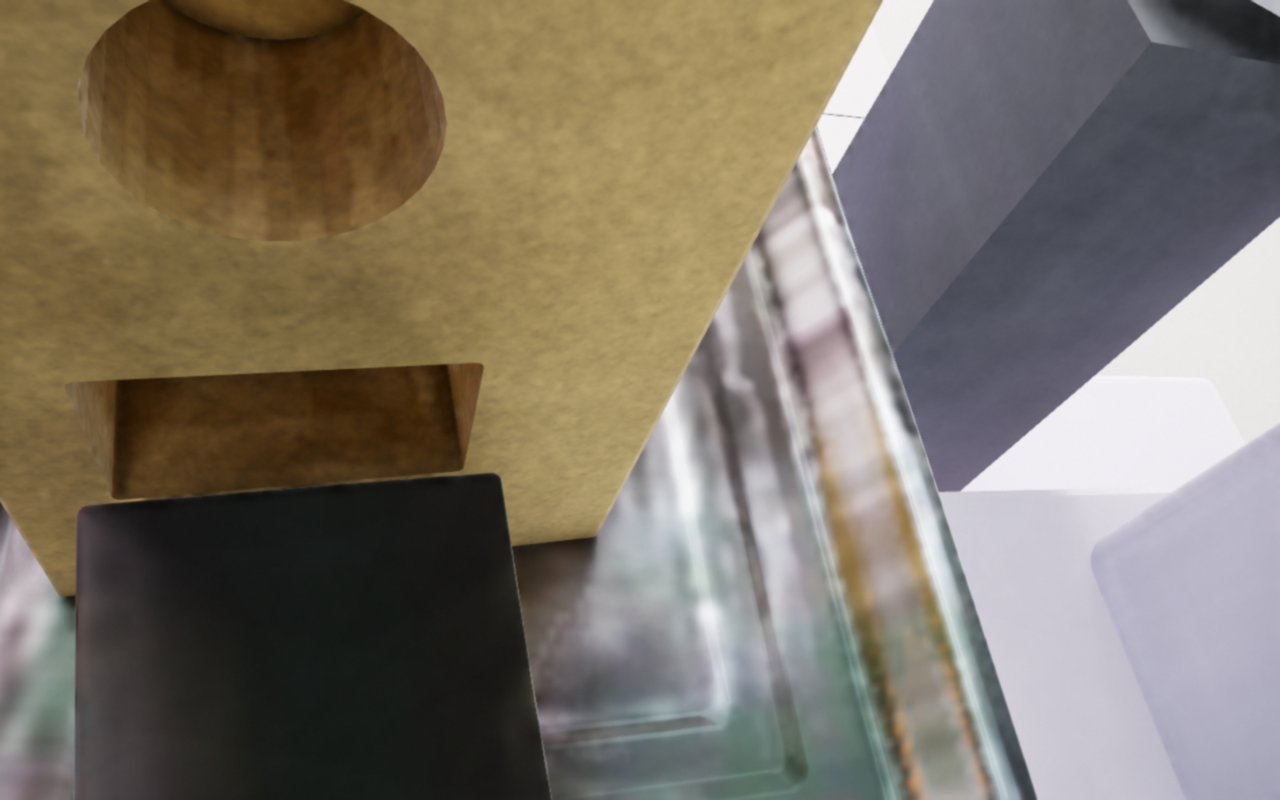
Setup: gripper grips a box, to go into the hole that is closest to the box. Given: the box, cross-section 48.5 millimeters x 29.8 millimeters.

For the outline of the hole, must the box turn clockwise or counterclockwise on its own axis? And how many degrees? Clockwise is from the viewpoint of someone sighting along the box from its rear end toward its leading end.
2 deg counterclockwise
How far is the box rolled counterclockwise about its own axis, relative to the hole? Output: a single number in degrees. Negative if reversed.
-2
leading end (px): [303, 526]
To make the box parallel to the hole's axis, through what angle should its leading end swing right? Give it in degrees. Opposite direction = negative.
1
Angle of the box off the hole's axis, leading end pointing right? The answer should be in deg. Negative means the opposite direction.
-1
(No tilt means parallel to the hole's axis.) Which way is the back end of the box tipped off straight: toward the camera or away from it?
The back end is tipped away from the camera.
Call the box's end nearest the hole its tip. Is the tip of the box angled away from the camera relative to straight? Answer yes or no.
no
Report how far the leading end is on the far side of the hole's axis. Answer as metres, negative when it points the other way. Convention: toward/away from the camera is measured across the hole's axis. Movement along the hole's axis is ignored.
0.0017
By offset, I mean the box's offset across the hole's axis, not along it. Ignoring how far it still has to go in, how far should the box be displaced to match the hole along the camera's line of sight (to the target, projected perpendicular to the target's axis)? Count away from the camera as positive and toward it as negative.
-1.7 mm
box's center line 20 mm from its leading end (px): [316, 677]
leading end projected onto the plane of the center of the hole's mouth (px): [298, 439]
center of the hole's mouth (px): [293, 433]
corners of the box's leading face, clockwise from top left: [74, 501], [504, 465], [467, 544], [113, 584]
